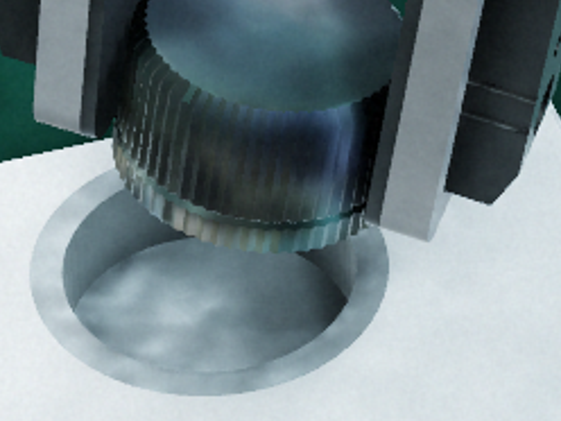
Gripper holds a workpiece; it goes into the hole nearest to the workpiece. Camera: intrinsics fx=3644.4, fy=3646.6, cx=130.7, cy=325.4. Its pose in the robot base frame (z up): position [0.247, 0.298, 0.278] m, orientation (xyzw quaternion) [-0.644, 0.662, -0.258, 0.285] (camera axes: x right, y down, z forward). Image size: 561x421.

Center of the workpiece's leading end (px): (255, 158)
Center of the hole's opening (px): (208, 266)
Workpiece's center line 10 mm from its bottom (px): (267, 82)
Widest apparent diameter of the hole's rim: 294 px
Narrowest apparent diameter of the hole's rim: 204 px
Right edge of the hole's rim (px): (356, 261)
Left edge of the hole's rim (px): (61, 272)
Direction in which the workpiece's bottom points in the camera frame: [-0.10, 0.74, 0.67]
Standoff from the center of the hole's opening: 10 mm
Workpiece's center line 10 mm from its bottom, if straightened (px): (252, 85)
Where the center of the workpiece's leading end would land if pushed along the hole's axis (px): (256, 227)
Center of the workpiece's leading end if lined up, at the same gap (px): (206, 197)

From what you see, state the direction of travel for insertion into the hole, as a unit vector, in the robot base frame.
[0.00, 0.00, -1.00]

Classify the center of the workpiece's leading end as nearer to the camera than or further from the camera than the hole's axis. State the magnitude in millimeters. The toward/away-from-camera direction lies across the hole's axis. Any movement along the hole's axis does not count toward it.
6 mm further

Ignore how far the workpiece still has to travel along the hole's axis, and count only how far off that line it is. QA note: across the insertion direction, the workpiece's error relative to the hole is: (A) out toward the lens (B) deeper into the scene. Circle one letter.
B

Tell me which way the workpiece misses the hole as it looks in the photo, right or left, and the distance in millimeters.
Right, 5 millimeters

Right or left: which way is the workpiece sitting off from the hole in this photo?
right

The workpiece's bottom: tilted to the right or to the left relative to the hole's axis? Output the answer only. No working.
Left

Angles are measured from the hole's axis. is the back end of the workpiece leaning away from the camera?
yes

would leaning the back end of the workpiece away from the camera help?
no

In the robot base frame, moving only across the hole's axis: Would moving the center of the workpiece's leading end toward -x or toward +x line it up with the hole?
-x

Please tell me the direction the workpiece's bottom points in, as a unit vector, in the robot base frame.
[-0.04, 0.15, -0.99]
